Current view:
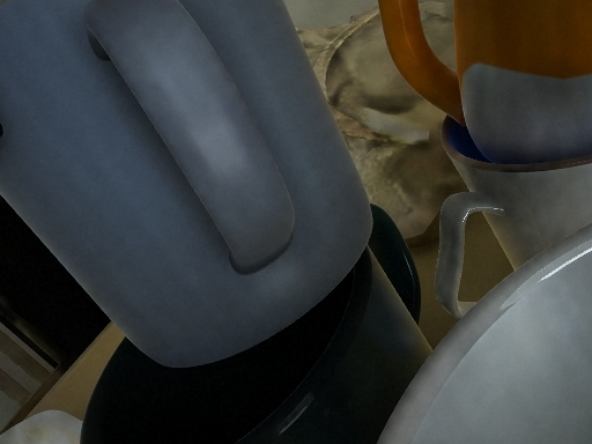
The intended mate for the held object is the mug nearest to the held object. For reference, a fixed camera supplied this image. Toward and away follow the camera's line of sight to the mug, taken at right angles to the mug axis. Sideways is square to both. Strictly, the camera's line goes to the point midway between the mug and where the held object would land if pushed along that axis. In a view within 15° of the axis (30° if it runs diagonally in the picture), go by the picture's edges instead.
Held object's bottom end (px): (260, 269)
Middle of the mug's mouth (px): (221, 319)
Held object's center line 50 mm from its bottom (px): (173, 128)
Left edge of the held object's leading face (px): (148, 350)
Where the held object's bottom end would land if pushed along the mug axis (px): (268, 279)
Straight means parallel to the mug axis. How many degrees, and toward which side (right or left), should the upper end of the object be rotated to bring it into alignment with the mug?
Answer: 5° to the left
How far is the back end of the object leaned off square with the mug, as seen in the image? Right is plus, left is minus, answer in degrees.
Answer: 5°
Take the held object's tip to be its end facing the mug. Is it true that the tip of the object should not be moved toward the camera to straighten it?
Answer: Yes
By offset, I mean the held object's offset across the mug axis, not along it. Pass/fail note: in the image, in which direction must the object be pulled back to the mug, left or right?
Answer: Left
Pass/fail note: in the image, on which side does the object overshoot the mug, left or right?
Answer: Right
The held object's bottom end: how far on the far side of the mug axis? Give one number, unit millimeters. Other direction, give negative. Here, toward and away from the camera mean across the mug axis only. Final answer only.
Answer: 0.0
